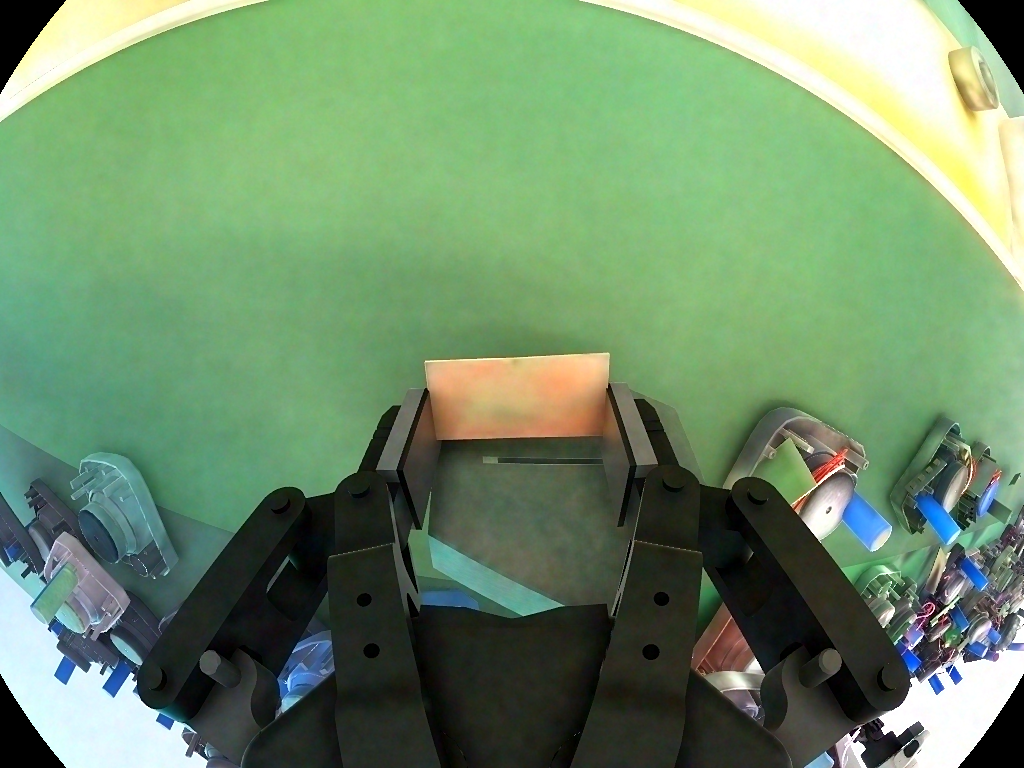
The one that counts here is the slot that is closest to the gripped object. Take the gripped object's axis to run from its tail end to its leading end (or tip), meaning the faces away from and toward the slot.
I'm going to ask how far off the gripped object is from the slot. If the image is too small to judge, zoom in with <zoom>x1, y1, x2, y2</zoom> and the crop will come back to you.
<zoom>330, 160, 820, 650</zoom>
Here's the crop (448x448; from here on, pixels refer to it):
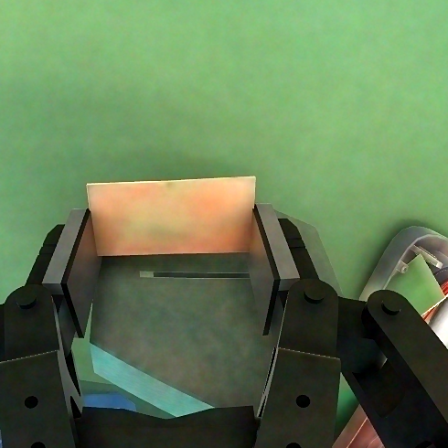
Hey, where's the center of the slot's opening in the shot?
(226,275)
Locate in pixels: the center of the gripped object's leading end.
(172,254)
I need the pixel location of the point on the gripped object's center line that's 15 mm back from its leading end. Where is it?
(169,213)
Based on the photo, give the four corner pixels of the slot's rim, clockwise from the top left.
(153,271), (291,272), (293,277), (153,277)
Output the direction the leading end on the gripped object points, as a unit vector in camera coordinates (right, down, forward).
[0.08, 0.91, 0.41]
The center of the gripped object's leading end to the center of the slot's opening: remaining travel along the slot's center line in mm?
12 mm
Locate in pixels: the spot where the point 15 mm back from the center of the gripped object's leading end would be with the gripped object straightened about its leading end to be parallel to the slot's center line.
(178,222)
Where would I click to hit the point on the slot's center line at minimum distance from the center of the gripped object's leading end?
(234,254)
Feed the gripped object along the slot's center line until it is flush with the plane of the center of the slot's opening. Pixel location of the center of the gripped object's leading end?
(168,276)
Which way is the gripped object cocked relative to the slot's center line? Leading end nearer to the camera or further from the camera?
nearer
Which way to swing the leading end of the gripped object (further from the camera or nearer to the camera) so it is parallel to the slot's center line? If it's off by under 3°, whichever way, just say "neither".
further
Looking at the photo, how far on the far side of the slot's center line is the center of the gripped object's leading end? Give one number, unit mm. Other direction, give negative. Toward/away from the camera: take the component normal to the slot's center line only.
-7
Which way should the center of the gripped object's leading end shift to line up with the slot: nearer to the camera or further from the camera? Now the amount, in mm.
7 mm further
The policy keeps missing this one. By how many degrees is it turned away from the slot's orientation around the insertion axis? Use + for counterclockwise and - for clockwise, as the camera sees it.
-6°
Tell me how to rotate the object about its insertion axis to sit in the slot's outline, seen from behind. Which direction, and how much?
Counterclockwise, 6 degrees
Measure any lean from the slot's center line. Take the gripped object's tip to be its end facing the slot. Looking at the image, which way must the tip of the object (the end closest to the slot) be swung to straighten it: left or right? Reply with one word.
left
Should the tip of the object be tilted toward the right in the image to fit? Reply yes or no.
no
